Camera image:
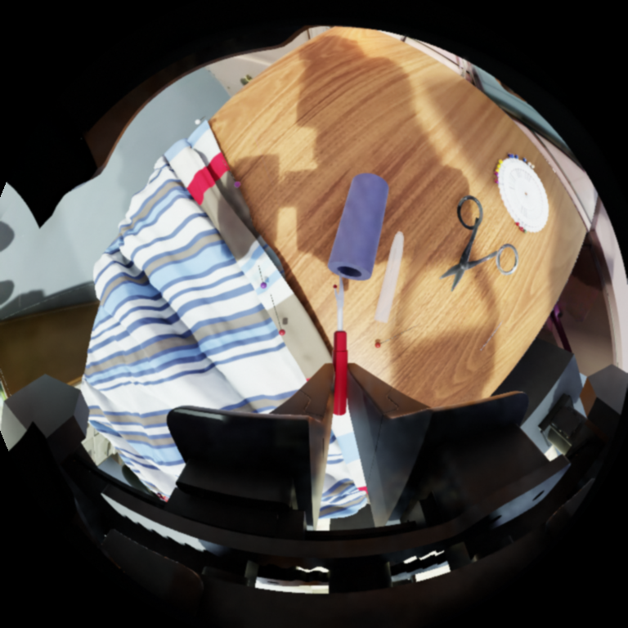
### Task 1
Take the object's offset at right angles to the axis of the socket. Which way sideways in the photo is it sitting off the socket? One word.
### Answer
left

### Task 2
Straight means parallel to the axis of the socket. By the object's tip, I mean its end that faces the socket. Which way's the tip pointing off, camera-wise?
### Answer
Toward the camera.

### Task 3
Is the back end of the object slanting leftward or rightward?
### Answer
It slants rightward.

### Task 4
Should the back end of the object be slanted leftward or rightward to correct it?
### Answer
It should be slanted leftward.
